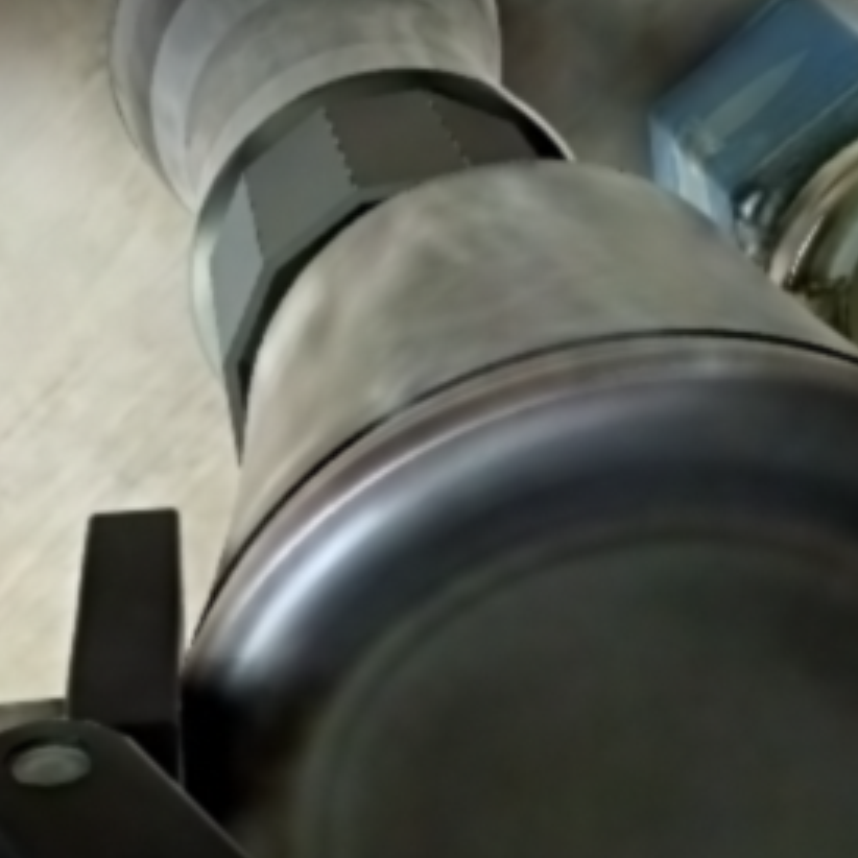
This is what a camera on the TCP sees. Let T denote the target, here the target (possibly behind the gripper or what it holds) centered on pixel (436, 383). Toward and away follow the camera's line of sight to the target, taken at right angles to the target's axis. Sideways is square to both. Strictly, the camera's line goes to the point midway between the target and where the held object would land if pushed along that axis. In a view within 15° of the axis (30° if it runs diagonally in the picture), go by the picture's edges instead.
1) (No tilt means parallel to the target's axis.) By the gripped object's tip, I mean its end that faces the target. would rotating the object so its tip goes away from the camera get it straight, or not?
yes

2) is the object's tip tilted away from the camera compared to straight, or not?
no

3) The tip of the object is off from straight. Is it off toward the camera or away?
toward

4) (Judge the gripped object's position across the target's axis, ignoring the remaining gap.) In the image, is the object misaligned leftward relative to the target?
No

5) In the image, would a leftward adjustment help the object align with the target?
Yes

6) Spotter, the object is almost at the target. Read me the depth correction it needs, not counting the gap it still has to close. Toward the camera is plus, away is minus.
-1.7 mm

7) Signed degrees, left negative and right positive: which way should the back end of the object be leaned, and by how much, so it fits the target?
+3°
